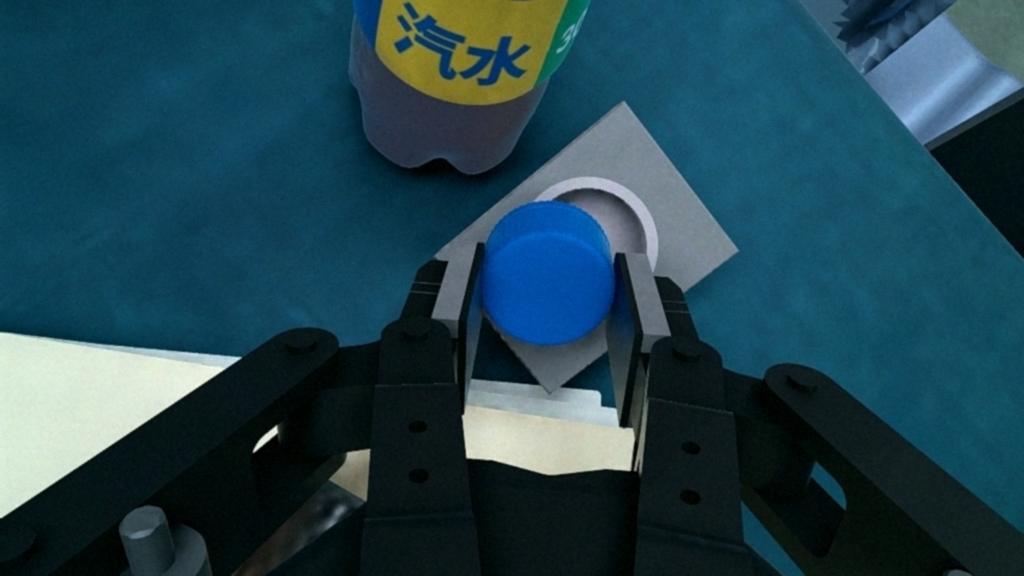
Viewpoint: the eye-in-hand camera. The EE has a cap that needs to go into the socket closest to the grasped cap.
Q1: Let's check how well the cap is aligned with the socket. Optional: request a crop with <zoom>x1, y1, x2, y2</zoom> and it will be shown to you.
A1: <zoom>430, 30, 780, 380</zoom>
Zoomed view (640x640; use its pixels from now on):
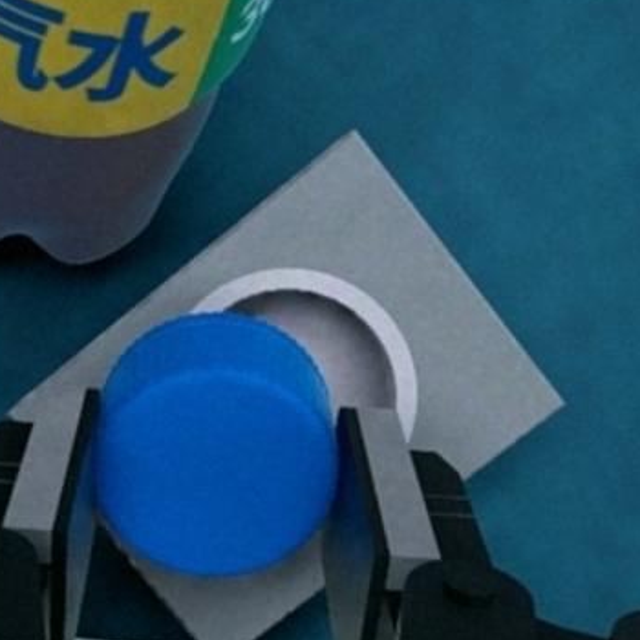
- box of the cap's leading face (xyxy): [99, 310, 330, 516]
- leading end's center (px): (214, 418)

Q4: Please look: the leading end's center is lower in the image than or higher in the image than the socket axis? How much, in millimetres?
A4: 0 mm
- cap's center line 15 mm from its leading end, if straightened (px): (215, 436)
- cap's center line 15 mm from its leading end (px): (215, 474)
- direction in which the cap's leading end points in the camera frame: [0.04, -0.50, 0.87]
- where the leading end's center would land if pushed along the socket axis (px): (213, 402)

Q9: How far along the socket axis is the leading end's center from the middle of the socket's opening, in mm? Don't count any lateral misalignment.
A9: Hard to tell from nearly end-on: roughly 7 to 27 mm. A side view would help.
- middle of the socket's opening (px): (286, 400)

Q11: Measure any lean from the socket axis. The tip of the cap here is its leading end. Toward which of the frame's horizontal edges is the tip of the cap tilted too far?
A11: Toward the top edge

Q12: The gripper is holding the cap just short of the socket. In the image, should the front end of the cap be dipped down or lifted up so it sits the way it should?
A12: down
